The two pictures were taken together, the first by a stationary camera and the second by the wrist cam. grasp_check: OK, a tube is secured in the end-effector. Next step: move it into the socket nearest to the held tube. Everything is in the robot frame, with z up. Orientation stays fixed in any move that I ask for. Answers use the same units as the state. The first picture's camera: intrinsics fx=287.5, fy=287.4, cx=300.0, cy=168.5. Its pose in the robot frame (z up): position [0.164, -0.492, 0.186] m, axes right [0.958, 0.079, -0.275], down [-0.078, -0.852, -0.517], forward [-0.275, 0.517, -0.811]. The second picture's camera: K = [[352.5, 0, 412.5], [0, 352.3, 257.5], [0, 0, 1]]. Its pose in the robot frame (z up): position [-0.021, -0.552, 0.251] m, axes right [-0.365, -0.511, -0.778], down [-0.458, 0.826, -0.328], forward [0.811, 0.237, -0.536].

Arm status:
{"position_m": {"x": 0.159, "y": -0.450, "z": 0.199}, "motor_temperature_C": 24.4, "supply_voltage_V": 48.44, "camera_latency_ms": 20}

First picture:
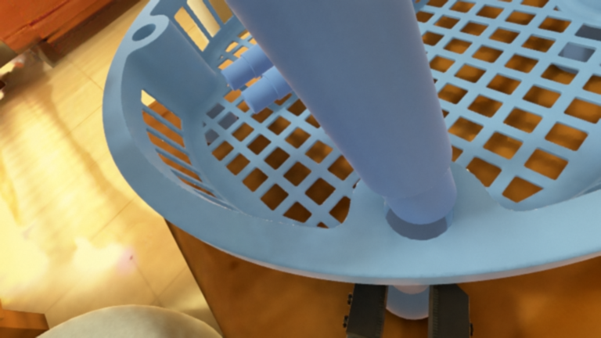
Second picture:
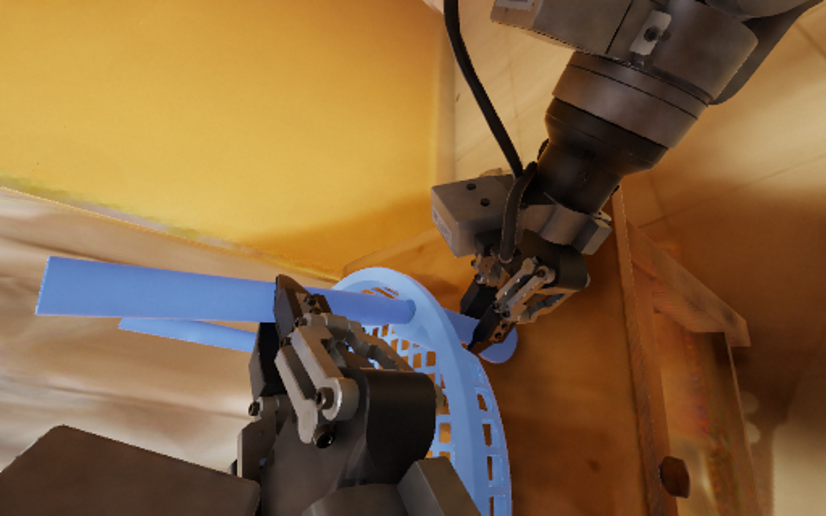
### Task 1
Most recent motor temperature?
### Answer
24.4 C
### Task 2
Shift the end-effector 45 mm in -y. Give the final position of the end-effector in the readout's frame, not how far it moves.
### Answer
{"x": 0.159, "y": -0.495, "z": 0.199}
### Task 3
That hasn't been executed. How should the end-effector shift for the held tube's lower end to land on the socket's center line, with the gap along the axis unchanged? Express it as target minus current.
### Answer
{"x": -0.001, "y": -0.002, "z": 0.000}
